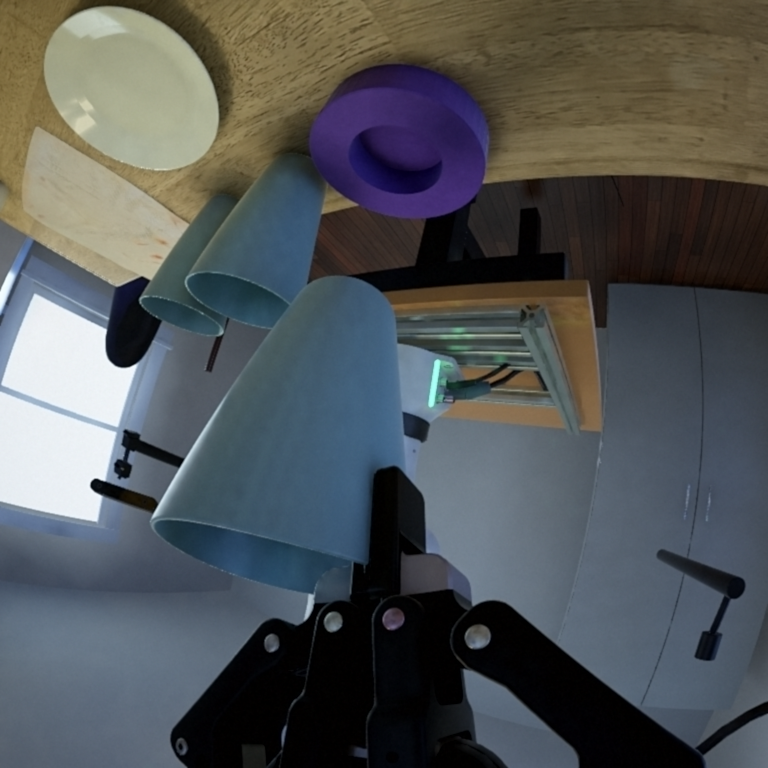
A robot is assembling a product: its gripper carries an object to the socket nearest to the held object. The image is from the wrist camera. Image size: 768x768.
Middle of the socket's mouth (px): (394, 162)
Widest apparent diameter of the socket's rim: 96 px
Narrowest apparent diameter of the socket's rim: 66 px
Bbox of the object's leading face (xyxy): [295, 274, 394, 352]
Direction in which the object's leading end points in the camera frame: [0.11, -0.75, 0.65]
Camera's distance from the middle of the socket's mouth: 25.6 cm
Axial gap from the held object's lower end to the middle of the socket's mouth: 111.5 mm
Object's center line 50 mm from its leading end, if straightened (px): (317, 410)
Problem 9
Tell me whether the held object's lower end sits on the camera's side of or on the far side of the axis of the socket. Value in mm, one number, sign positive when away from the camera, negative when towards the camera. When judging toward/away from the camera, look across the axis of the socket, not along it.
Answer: +6.2
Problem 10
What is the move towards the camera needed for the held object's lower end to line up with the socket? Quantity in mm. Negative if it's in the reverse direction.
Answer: +6.2
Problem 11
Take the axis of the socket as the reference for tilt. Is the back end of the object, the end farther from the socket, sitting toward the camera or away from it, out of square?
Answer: Toward the camera
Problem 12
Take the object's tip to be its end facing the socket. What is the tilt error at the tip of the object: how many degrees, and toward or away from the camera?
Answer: 27° away from the camera
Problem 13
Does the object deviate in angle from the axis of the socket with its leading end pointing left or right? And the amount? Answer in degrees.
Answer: 0 deg
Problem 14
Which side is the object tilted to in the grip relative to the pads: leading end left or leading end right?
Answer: Right
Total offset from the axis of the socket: 6.2 mm
